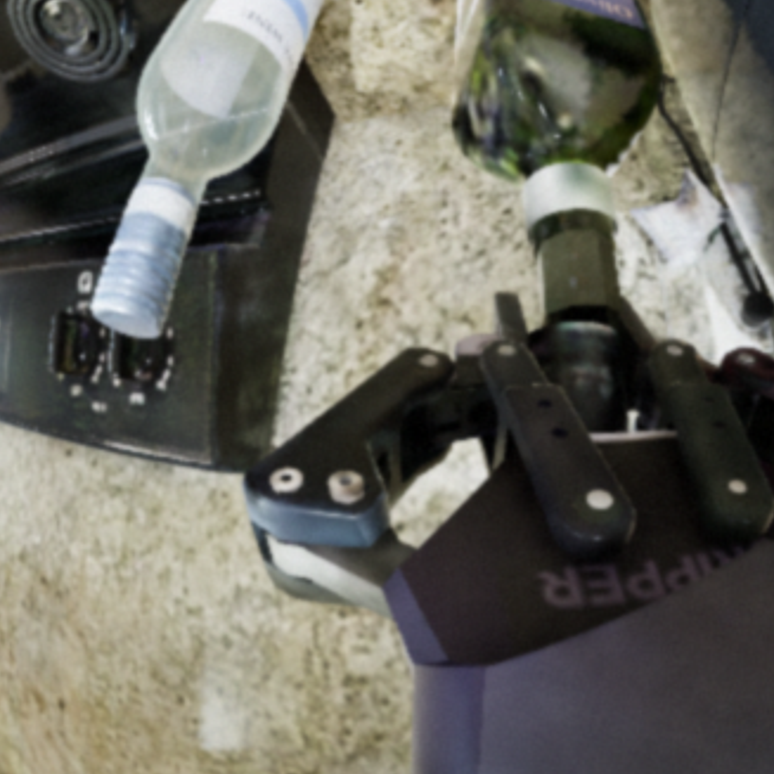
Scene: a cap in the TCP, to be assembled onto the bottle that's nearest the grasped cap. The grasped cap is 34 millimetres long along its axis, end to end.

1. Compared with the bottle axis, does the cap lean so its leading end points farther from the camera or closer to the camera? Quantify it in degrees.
farther, 3°
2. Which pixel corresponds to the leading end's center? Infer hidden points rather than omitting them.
x=568, y=344
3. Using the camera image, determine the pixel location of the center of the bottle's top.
x=581, y=321
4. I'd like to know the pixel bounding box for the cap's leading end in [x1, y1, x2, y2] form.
[516, 321, 619, 364]
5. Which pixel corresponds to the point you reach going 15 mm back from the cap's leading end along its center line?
x=571, y=392
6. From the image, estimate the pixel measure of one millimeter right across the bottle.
3.3
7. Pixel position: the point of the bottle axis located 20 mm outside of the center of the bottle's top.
x=587, y=384
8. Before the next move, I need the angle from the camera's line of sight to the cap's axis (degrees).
66°
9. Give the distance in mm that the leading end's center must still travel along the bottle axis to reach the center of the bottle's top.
7.2 mm
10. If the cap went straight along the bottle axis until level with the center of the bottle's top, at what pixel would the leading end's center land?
x=566, y=323
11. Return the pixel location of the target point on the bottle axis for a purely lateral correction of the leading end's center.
x=583, y=343
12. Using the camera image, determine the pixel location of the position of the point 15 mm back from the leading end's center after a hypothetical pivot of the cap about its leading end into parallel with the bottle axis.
x=571, y=392
